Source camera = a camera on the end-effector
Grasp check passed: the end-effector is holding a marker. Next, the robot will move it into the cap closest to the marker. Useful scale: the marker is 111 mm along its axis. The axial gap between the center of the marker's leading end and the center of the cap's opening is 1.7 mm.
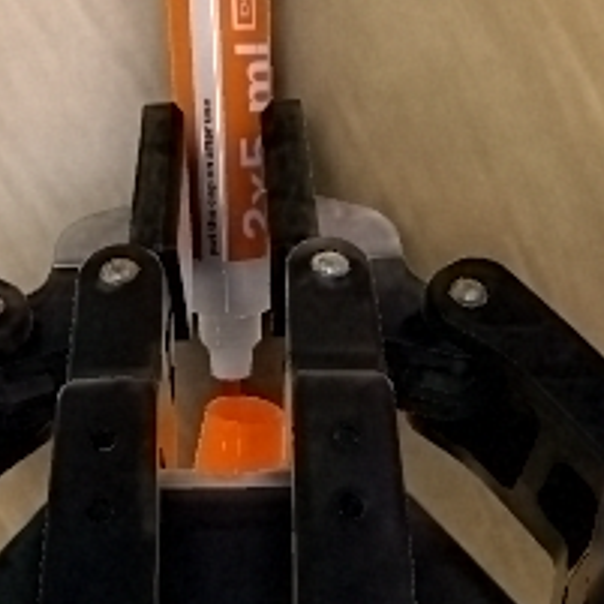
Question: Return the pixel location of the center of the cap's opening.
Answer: (245, 410)

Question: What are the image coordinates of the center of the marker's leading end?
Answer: (231, 400)

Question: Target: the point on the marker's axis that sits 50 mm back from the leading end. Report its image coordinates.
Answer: (224, 137)

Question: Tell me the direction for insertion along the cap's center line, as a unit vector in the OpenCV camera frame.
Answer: [-0.06, 0.95, 0.29]

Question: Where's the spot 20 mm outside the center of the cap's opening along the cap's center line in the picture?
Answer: (255, 310)

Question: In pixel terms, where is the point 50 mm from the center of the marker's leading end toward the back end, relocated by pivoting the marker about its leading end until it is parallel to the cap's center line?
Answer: (255, 138)

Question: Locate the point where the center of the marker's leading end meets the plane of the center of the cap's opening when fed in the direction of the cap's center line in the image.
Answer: (230, 408)

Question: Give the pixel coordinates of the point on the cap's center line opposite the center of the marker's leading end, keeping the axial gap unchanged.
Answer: (246, 402)

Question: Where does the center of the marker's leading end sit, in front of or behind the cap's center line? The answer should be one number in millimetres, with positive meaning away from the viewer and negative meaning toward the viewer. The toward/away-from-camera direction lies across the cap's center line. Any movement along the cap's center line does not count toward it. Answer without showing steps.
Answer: 0

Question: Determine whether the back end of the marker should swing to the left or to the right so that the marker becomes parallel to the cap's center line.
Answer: right
